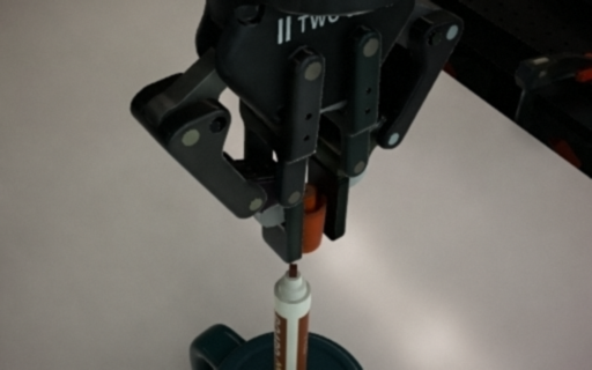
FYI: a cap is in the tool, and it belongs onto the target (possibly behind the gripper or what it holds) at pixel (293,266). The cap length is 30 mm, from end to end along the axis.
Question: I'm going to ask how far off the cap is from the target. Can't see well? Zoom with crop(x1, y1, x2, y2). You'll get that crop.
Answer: crop(230, 190, 350, 310)
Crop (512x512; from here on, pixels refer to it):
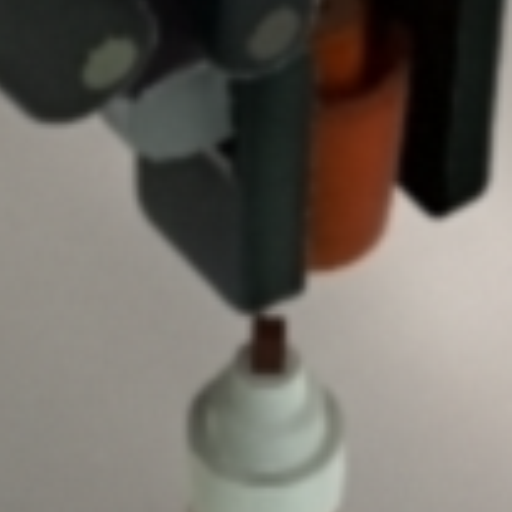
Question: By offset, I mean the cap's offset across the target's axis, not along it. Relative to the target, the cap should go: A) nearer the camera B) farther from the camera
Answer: A
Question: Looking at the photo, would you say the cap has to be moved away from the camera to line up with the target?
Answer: No
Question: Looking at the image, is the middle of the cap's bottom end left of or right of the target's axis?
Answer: right
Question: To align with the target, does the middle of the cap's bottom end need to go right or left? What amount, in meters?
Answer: left, 0.0033 m
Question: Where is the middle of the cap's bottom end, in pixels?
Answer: (304, 209)
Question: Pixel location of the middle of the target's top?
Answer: (268, 326)
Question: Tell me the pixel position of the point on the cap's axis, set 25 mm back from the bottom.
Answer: (313, 42)
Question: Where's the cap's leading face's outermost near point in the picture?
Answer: (302, 275)
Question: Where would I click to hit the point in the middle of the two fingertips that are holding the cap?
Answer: (314, 204)
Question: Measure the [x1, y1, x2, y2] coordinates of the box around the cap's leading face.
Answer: [217, 145, 390, 275]
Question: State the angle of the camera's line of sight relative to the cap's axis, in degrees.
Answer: 42 degrees
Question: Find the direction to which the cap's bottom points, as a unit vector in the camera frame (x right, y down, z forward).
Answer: [-0.03, 0.72, 0.69]
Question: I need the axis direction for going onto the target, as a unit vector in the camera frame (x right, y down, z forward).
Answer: [-0.02, 0.72, 0.69]
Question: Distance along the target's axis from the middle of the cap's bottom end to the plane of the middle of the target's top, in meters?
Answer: 0.0154 m
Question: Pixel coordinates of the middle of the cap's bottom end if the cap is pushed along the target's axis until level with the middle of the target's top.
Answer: (300, 304)
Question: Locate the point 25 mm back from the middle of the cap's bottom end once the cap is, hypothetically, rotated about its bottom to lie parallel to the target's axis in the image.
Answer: (311, 41)
